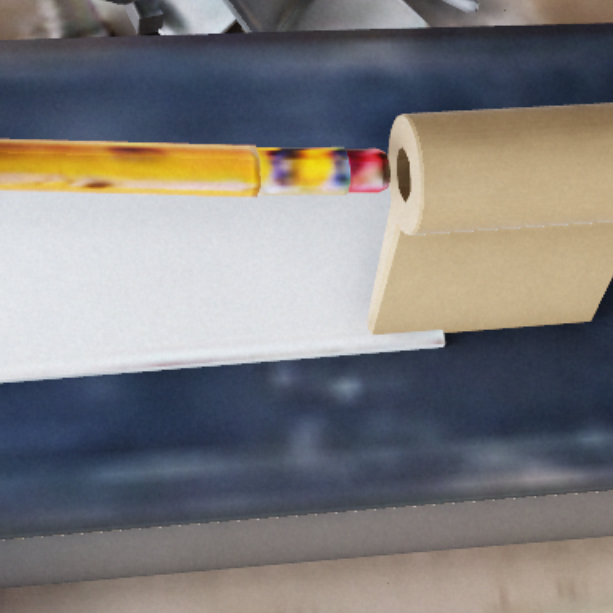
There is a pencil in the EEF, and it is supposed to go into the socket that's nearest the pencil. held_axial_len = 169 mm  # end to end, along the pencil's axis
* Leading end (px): [386, 171]
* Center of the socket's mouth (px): [403, 174]
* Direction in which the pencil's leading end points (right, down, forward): [0.99, 0.02, 0.14]
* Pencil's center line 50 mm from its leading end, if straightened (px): [94, 188]
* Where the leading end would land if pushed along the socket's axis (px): [402, 170]
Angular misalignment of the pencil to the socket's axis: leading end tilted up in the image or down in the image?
Down
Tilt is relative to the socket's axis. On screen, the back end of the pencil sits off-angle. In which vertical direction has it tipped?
Up
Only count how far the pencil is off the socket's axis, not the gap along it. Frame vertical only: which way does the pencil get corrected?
Toward the bottom
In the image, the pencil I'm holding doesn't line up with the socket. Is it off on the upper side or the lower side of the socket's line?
upper
